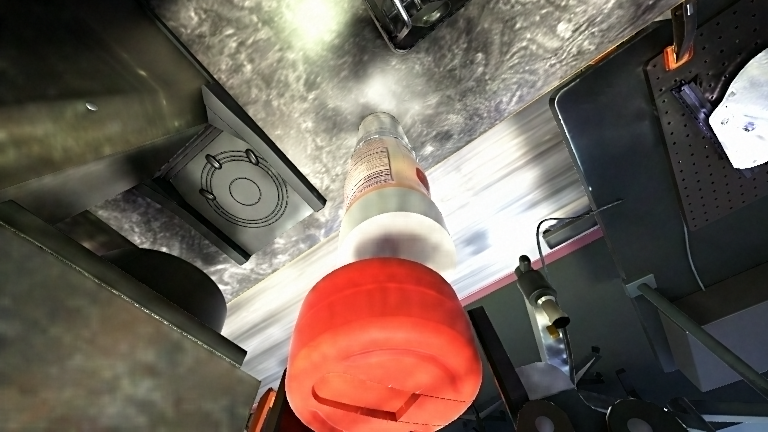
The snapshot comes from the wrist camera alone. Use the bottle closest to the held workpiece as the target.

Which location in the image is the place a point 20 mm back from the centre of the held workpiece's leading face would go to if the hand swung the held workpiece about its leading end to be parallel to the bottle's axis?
[381, 365]
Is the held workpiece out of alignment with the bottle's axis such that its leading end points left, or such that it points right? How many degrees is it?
Left, 1°
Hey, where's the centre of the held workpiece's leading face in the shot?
[380, 323]
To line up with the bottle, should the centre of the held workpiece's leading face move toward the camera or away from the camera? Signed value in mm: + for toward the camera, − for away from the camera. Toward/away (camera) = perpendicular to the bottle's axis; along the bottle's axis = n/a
6.1
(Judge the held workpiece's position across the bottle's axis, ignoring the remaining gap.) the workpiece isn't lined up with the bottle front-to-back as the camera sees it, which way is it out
back, away from the camera
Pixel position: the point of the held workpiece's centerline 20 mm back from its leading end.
[382, 365]
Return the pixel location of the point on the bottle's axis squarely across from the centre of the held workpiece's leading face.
[402, 312]
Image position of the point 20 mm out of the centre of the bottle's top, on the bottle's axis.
[400, 294]
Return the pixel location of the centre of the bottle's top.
[397, 267]
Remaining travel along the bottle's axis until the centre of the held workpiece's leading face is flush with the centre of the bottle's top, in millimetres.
31.0 mm
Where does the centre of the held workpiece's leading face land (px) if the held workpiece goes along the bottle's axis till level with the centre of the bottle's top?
[379, 277]
